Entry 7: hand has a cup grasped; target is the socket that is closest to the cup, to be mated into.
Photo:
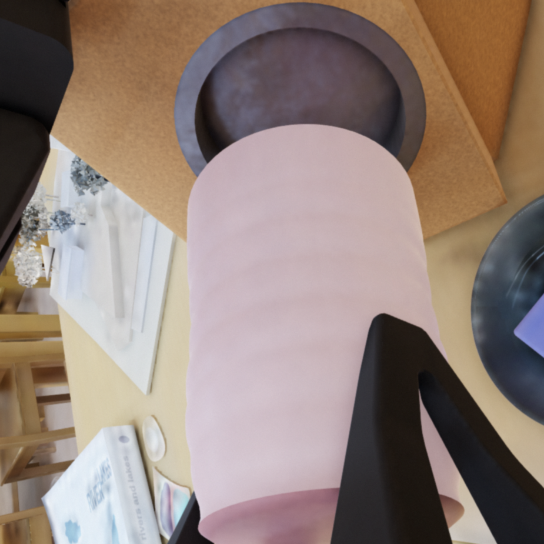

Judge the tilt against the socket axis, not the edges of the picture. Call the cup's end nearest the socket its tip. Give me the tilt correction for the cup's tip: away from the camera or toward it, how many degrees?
Away from the camera, 2°

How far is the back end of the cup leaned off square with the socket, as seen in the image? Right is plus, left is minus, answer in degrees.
3°

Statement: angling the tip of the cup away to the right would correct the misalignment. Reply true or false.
true

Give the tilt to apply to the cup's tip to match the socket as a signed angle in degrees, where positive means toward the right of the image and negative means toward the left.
+3°

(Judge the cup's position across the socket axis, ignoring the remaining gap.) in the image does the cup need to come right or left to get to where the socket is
left

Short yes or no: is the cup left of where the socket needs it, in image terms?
No

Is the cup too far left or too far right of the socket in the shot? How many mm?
Right, 0.6 mm

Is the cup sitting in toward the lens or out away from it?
out

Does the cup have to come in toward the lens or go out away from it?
in
